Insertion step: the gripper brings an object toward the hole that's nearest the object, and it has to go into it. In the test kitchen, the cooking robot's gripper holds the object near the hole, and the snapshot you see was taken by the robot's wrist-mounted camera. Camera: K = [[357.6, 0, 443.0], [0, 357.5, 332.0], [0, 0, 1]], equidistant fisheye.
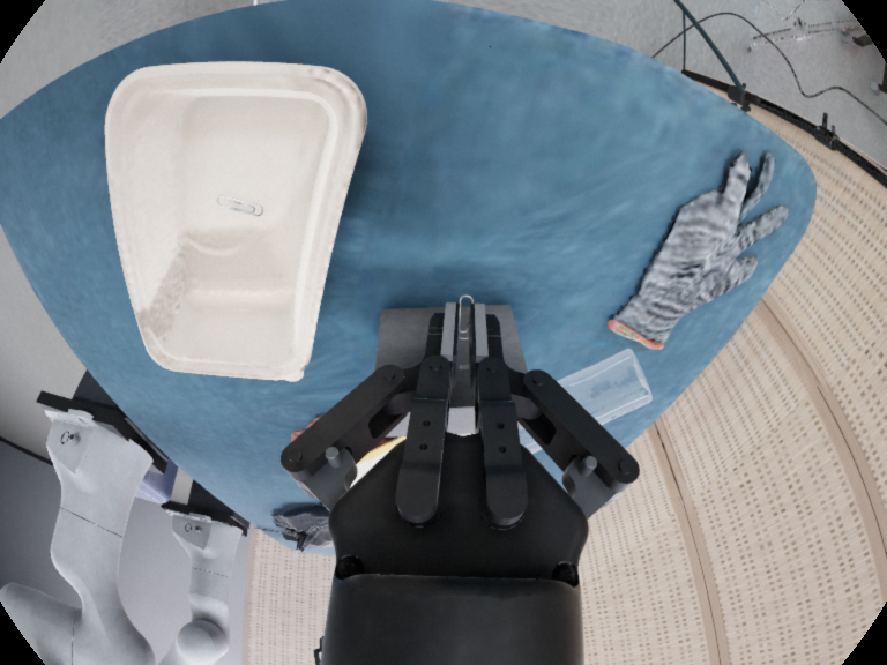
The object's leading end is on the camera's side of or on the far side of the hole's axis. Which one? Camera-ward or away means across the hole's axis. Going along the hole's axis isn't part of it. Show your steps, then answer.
Leading end at (463, 339), hole at (468, 366)
Gap along the axis ≈ 21.3 mm
Pushed straight in, it lands at (461, 363)
Its miss has a component of 2.5 px away from the camera
Scale that way ≈ 1.35 px/mm
Offset = 2.5 / 1.35 = 1.9 mm
Answer: far side
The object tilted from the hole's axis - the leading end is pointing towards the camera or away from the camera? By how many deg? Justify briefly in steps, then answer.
If it were straight, the object would be seen about 42° from end-on
It's seen about 45° from end-on
Its rear end leans 45 - 42 = 3° away from the camera, so its leading end points towards the camera
Answer: towards, 3 degrees
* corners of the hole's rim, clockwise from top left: (459, 365), (477, 364), (477, 368), (459, 369)
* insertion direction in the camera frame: [0.00, 0.69, 0.73]
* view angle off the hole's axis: 38 degrees
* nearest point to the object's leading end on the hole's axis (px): (470, 342)
